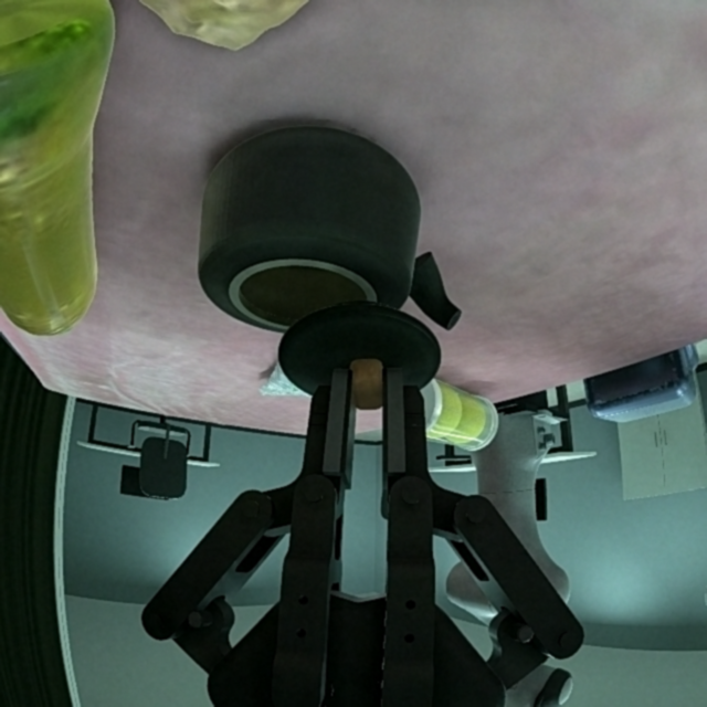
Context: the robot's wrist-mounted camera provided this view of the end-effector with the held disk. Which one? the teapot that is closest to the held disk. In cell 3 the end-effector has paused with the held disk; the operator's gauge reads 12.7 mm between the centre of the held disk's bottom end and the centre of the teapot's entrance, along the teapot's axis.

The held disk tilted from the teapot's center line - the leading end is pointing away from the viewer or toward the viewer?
away

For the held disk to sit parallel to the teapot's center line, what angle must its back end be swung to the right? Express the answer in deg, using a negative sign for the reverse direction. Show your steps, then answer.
Leading end at [359, 338]
20 mm back along its center line: [359, 381]
If it were straight, that would be at [359, 388]
The difference has a component of 1.6 px to the left
At about 2.75 px/mm, that's 1.6 / 2.75 = 0.6 mm
Its back end leans asin(0.6 / 20) = 2° that way, so its leading end points to the right
So: 2

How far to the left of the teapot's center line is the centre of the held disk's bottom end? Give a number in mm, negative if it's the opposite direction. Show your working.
Leading end at [359, 338], teapot at [302, 302]
Gap along the axis ≈ 12.7 mm
Pushed straight in, it lands at [360, 309]
Its miss has a component of 58.3 px to the right
Scale that way ≈ 2.53 px/mm
Offset = 58.3 / 2.53 = 23.0 mm
So: -23.0

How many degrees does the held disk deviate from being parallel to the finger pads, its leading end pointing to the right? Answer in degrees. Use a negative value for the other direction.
-1

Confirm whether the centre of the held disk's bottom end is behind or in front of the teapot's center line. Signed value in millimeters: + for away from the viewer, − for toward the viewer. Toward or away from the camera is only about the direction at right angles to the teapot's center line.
4.0

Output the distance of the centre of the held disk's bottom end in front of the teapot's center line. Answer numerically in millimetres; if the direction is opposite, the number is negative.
-4.0

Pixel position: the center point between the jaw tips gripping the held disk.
[367, 398]

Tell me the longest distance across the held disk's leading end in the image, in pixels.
108

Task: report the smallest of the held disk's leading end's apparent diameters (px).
69

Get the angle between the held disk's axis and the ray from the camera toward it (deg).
50

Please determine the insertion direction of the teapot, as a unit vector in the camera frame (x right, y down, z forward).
[0.02, -0.94, 0.35]

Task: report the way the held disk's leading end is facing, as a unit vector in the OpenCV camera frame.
[0.02, -0.80, 0.61]
